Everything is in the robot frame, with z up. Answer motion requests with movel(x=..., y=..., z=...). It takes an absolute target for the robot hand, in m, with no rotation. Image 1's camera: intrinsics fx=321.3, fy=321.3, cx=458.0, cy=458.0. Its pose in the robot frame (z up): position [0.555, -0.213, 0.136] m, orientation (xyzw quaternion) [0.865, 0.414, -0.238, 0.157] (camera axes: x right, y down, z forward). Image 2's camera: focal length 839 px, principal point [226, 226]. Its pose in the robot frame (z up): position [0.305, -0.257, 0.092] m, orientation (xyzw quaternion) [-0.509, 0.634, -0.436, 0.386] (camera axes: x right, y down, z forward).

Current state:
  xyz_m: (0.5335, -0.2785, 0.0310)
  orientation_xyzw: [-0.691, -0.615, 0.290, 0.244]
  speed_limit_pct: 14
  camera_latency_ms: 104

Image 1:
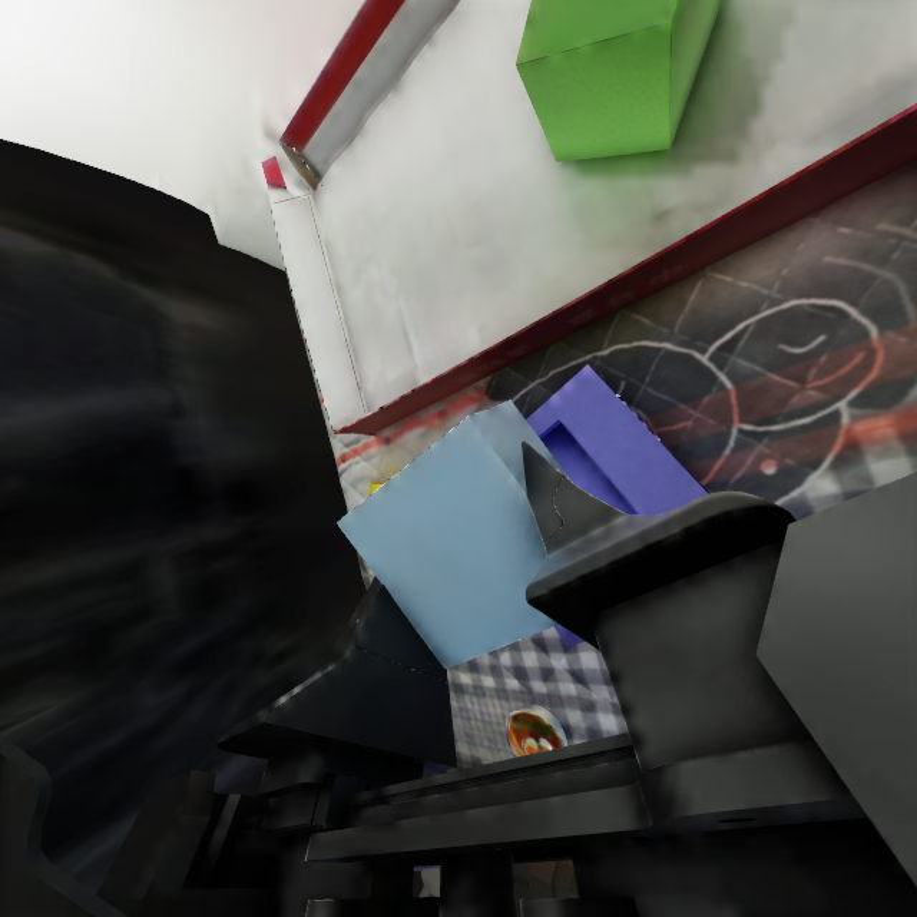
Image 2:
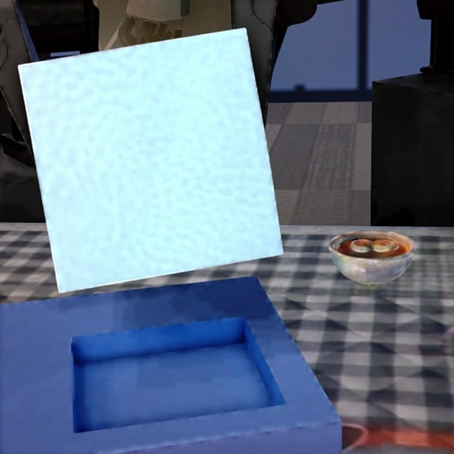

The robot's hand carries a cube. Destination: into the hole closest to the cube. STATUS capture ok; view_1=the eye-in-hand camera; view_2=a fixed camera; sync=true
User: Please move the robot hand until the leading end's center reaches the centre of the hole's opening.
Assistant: movel(x=0.5489, y=-0.2767, z=-0.0117)
